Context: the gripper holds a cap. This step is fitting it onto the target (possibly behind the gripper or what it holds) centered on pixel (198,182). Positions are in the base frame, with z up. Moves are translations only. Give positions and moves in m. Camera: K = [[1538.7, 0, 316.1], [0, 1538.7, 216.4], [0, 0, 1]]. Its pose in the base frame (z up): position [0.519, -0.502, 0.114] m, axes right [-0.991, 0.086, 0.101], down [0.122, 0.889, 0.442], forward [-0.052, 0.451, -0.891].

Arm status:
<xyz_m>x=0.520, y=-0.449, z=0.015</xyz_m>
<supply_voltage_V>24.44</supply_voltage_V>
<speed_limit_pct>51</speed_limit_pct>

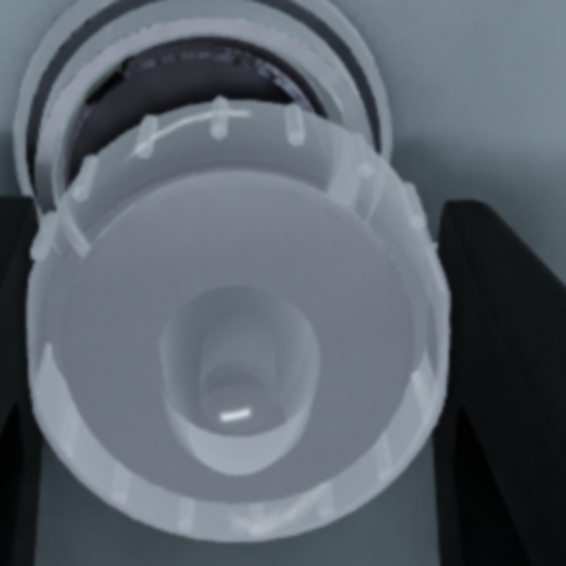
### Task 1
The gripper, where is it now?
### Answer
x=0.520, y=-0.449, z=0.015
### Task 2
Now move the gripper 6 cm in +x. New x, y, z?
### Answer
x=0.580, y=-0.449, z=0.015
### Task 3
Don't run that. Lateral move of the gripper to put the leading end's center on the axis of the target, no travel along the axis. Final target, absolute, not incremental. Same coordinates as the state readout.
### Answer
x=0.522, y=-0.457, z=0.015
